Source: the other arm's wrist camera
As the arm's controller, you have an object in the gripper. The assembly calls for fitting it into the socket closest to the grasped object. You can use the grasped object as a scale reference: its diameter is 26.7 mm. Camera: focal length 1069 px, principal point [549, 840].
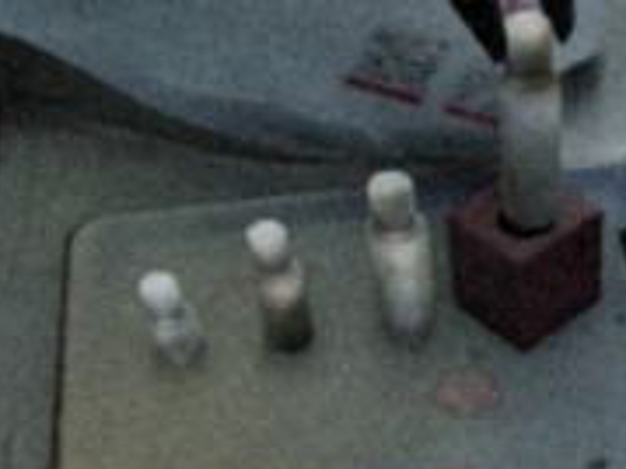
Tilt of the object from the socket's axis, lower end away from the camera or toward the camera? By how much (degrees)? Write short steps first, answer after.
If it were straight, the object would be seen about 56° from end-on
It's seen about 55° from end-on
Its top leans 56 - 55 = 1° toward the camera, so its lower end points away from the camera
Final answer: 1 degree away
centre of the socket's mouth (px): [526, 219]
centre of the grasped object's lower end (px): [532, 212]
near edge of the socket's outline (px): [527, 239]
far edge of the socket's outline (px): [525, 200]
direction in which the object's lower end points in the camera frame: [0.02, 0.41, 0.91]
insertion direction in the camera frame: [0.02, 0.43, 0.90]
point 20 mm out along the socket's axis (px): [524, 177]
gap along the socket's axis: 5.7 mm
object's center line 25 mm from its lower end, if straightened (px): [530, 158]
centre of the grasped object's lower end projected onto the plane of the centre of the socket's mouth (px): [533, 224]
